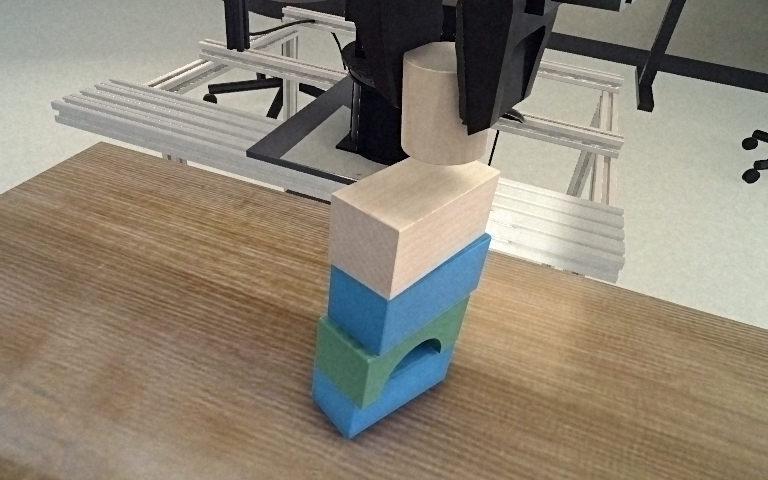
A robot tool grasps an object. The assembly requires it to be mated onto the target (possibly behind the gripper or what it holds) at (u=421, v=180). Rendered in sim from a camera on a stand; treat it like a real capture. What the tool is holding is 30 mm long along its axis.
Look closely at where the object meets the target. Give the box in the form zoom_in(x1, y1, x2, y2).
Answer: zoom_in(320, 0, 630, 310)
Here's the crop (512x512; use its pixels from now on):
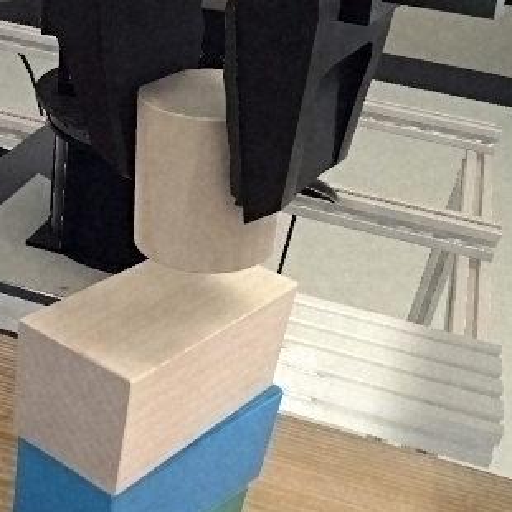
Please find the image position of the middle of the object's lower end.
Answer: [204, 240]
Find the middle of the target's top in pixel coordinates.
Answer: [167, 298]
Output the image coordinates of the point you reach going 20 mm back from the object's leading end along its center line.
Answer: [211, 144]
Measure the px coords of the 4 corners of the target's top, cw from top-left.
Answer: [17, 317], [196, 234], [300, 282], [130, 383]
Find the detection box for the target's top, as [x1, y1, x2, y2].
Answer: [17, 234, 300, 383]
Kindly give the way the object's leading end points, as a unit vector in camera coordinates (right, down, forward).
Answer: [-0.01, 0.81, 0.59]
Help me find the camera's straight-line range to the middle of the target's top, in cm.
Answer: 19.4 cm
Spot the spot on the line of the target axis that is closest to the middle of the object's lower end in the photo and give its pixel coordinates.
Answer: [178, 235]
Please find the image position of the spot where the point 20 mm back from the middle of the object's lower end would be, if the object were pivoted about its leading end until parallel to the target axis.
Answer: [221, 145]
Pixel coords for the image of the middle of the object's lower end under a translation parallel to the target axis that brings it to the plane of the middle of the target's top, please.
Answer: [192, 303]
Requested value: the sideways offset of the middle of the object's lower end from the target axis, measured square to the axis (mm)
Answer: 5.3
